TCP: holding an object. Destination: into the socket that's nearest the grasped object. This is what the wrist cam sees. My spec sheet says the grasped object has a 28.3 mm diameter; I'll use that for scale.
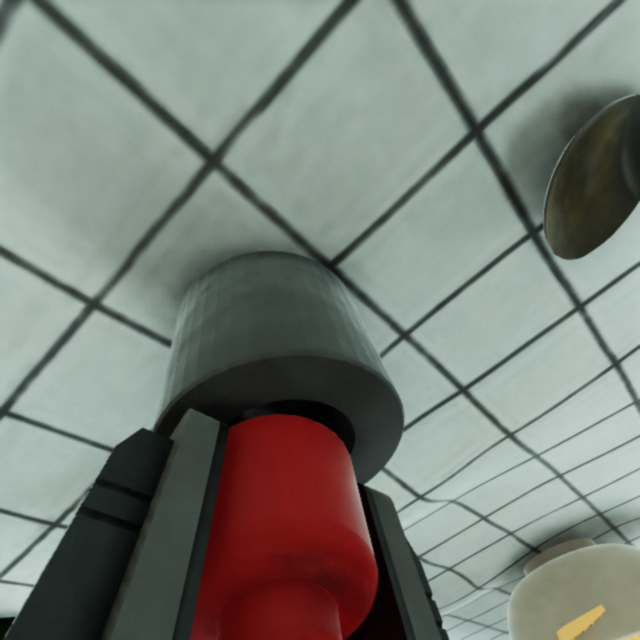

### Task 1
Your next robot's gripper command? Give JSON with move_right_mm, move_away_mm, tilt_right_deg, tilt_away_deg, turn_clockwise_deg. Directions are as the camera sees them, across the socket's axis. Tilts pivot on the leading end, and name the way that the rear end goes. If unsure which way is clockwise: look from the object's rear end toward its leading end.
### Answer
{"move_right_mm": 2.3, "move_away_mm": 2.2, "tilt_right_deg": 3, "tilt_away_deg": 13, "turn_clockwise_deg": 0}
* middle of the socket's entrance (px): (285, 450)
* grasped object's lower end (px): (276, 475)
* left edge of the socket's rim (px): (211, 462)
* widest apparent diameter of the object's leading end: 155 px
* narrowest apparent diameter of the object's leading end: 118 px
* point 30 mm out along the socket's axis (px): (308, 632)
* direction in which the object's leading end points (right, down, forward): [-0.12, -0.37, 0.92]
